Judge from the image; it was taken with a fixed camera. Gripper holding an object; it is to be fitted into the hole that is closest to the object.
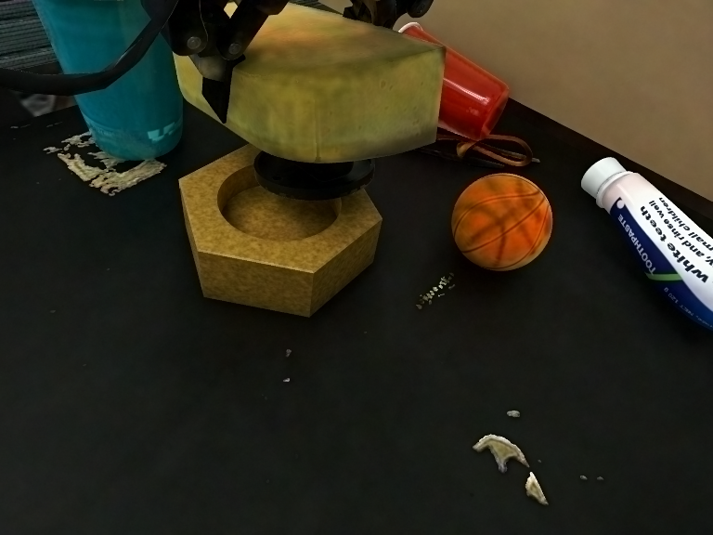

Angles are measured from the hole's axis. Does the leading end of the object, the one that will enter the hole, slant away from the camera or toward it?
toward

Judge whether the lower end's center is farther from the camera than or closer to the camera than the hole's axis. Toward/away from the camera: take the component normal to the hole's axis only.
Farther

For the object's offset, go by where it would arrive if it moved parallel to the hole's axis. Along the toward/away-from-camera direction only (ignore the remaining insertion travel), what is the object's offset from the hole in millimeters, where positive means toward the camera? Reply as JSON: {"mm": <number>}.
{"mm": -10.5}

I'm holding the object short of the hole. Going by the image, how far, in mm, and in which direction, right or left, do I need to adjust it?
19.2 mm, left

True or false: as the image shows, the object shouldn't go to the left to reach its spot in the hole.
False

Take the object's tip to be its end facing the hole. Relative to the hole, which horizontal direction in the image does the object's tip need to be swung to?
Left

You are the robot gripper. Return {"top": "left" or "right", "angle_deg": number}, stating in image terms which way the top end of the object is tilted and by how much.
{"top": "left", "angle_deg": 6}

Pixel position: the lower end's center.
x=315, y=171

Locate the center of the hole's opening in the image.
x=280, y=198

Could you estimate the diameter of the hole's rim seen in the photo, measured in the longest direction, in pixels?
124 px

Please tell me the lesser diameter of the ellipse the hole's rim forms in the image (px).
79 px

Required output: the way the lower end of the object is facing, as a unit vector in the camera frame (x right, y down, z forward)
[-0.01, 0.80, 0.60]

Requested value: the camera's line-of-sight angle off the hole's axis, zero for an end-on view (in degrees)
50 deg

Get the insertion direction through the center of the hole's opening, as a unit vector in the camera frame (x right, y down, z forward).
[-0.13, 0.68, 0.72]

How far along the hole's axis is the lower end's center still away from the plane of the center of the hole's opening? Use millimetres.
13.1 mm

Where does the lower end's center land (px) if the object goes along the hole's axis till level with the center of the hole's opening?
x=313, y=189

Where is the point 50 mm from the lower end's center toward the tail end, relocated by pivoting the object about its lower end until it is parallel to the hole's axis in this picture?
x=321, y=92
